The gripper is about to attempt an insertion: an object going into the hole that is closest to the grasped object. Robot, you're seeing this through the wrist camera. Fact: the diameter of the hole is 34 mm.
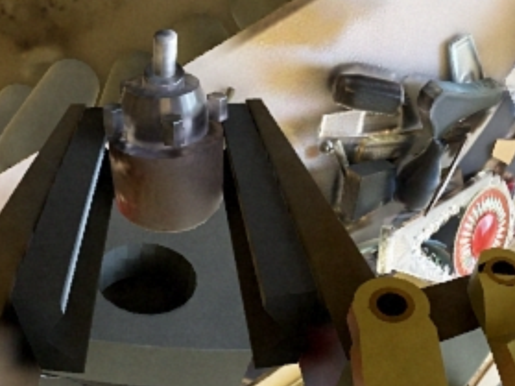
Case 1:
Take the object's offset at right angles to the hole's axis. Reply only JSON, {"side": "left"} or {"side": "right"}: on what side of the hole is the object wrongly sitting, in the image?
{"side": "right"}

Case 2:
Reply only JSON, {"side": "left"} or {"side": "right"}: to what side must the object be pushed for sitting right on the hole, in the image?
{"side": "left"}

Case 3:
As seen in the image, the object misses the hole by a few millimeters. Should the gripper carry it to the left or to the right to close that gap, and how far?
To the left, 4.8 mm

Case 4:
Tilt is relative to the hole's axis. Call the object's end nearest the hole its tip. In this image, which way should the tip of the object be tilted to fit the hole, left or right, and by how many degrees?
Left, 8 degrees

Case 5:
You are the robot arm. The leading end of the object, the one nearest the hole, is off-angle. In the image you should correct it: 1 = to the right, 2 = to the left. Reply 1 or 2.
2

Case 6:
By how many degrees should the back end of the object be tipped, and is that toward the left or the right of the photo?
8°, toward the right.

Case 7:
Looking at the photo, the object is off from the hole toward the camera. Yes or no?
Yes
